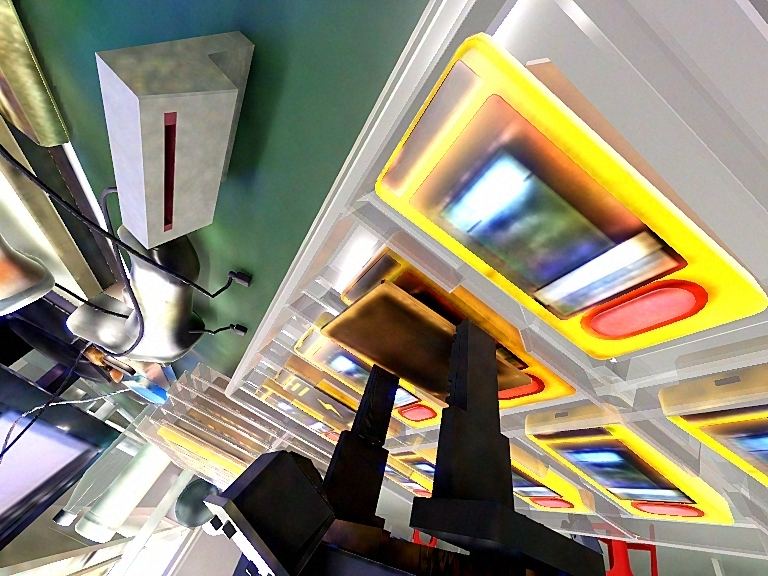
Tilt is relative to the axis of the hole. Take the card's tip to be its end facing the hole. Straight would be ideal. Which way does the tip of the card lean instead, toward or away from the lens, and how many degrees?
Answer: Toward the lens, 14.2°

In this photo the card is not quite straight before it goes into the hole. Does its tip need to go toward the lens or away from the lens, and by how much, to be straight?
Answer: Away from the lens, 14.2°

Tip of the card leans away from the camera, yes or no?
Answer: No

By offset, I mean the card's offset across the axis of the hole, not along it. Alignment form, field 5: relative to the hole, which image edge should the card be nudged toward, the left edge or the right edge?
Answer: Left edge

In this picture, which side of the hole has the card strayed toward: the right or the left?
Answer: It has strayed toward the right.

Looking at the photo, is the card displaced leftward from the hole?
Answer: No

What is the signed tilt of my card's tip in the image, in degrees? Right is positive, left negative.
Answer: -15.8°

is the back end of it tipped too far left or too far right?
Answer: right

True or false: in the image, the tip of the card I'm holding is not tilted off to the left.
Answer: False
